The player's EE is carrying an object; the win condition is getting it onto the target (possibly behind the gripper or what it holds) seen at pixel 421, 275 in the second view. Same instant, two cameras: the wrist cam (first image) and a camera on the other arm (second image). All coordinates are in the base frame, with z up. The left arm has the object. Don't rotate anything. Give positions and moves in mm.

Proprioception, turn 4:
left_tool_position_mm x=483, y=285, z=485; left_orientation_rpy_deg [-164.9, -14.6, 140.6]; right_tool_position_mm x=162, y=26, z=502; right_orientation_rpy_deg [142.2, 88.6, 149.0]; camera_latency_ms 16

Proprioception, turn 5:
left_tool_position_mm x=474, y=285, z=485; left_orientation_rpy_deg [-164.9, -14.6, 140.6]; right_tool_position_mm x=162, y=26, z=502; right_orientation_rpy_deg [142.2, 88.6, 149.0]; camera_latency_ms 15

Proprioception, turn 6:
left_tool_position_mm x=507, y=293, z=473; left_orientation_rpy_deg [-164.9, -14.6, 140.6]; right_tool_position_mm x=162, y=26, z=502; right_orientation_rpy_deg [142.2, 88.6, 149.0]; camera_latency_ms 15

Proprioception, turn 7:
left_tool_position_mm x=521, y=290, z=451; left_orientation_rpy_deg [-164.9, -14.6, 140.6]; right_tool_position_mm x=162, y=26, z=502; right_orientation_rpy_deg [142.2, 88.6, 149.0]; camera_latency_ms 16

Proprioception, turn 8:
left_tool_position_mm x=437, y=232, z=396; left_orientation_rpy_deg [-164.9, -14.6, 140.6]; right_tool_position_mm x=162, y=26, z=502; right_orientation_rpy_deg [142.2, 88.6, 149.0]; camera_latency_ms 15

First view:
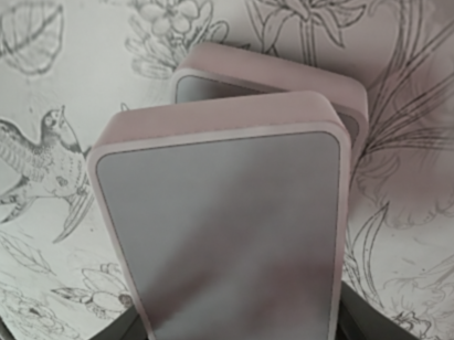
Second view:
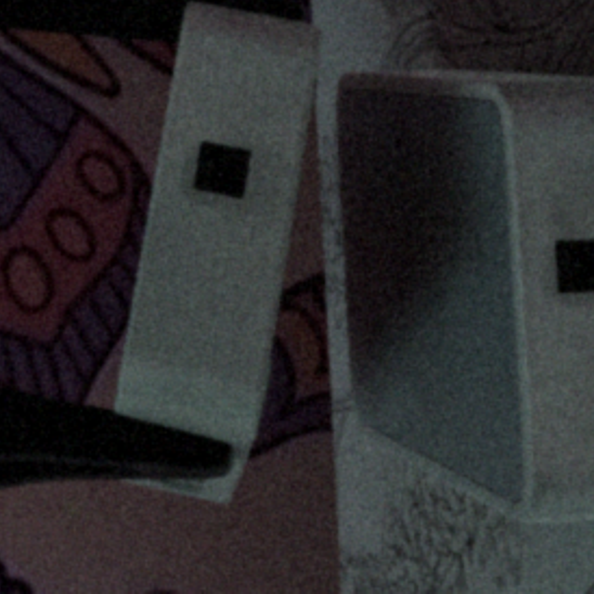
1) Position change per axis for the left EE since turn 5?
x=-37, y=-53, z=-89
